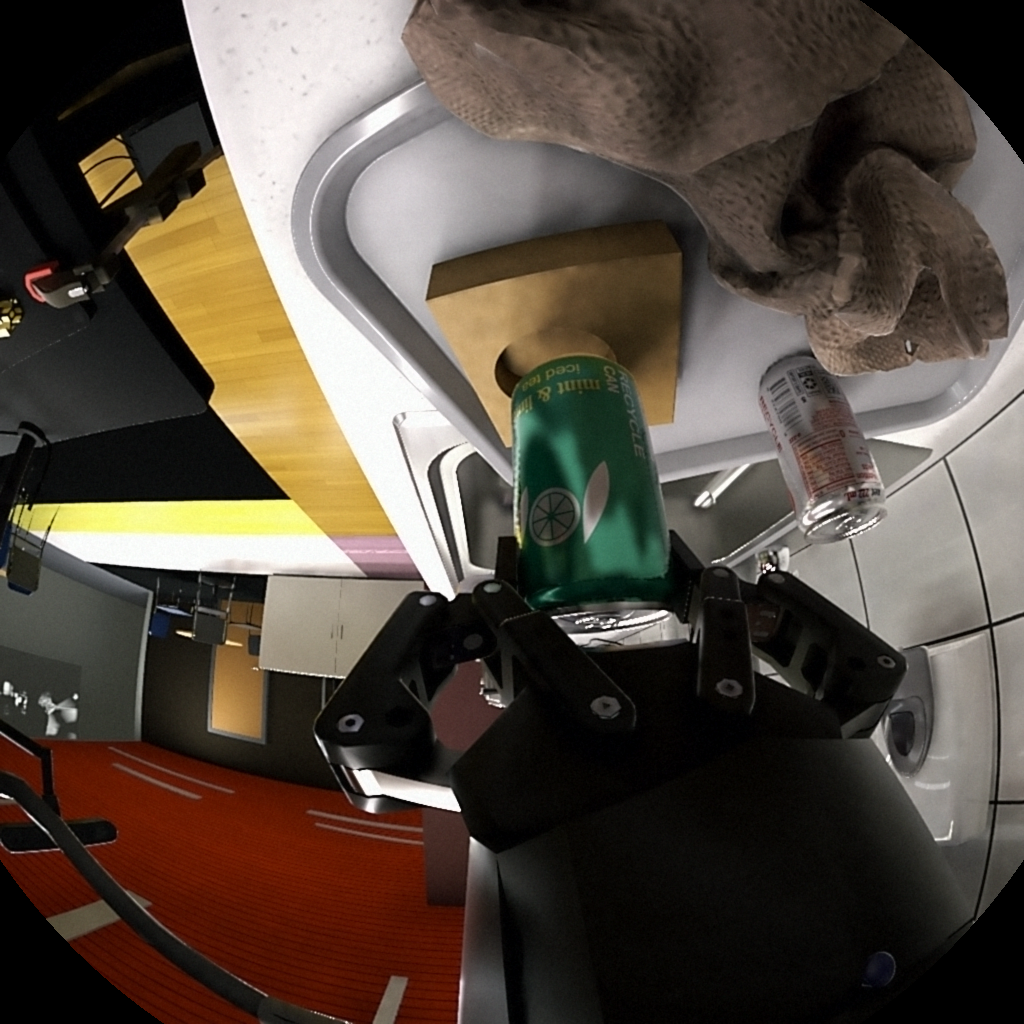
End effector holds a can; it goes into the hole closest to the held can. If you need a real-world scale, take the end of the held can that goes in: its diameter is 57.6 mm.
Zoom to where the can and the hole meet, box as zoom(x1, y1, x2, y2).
zoom(300, 130, 860, 690)
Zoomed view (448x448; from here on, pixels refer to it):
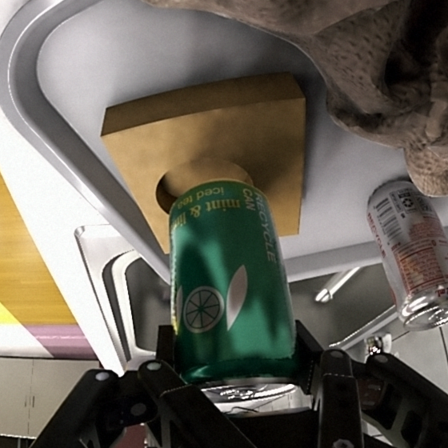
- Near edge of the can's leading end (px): [216, 176]
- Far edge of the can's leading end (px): [221, 229]
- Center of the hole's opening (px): [204, 194]
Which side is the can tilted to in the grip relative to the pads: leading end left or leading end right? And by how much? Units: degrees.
0 degrees
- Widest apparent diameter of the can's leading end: 83 px
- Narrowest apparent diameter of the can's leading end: 53 px
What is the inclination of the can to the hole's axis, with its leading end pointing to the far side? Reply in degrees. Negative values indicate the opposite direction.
0
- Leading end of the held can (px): [218, 205]
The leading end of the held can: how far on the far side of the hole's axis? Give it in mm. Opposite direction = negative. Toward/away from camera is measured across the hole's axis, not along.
-4.9
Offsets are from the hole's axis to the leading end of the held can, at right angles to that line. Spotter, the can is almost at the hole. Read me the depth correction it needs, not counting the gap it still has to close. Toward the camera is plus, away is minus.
-4.9 mm
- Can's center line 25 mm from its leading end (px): [223, 241]
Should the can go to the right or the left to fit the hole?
It should go to the left.
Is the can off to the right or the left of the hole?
It's off to the right.
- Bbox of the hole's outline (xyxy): [155, 158, 253, 223]
